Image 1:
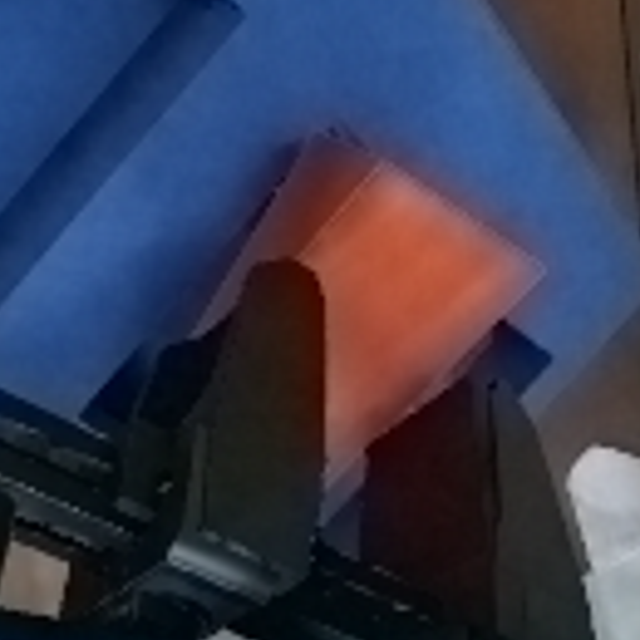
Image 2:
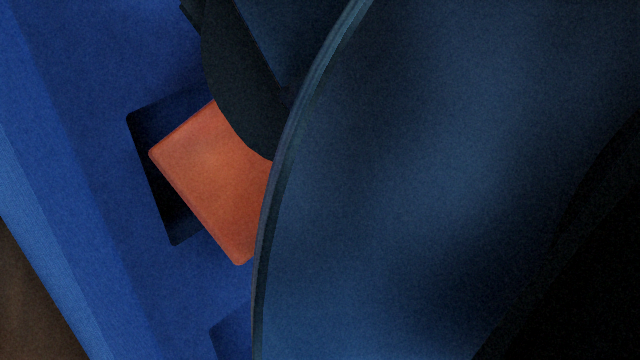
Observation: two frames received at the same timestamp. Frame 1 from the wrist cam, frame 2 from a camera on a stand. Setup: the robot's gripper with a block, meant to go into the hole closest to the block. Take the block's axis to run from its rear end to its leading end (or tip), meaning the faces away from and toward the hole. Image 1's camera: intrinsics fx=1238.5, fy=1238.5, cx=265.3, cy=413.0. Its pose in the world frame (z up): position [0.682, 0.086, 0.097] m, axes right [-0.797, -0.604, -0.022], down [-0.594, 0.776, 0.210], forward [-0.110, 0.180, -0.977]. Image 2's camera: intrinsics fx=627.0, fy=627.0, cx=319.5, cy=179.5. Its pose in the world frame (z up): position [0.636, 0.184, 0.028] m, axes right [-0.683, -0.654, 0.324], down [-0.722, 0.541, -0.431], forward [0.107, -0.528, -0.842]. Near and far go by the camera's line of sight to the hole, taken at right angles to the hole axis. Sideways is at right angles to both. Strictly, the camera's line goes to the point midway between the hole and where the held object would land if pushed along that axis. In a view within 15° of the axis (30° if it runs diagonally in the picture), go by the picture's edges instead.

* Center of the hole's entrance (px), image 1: x=260, y=317
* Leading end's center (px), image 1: x=290, y=344
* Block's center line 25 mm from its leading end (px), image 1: x=346, y=401
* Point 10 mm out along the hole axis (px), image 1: x=294, y=350
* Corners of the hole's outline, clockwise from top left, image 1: x=338, y=115, x=433, y=221, x=193, y=489, x=72, y=421
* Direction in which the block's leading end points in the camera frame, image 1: [-0.28, -0.36, 0.89]
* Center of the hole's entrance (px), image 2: x=255, y=127
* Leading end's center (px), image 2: x=279, y=131
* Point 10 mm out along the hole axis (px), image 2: x=283, y=131
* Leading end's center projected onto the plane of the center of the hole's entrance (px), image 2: x=256, y=127
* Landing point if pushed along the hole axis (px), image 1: x=262, y=316
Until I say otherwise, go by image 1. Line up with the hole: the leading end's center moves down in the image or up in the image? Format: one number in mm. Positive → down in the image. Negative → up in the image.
0
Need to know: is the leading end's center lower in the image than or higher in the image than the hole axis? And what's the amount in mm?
0 mm
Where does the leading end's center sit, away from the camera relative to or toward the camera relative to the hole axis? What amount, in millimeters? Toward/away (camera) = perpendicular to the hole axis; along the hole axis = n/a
0 mm
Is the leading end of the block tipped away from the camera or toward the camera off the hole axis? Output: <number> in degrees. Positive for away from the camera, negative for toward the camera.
22
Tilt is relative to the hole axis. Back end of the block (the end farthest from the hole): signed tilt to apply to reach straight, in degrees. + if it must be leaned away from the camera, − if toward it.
22°
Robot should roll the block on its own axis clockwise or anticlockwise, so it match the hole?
clockwise
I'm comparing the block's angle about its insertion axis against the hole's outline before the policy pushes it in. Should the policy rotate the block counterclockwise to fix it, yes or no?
No.
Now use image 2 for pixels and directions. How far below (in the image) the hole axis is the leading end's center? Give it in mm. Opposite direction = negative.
0
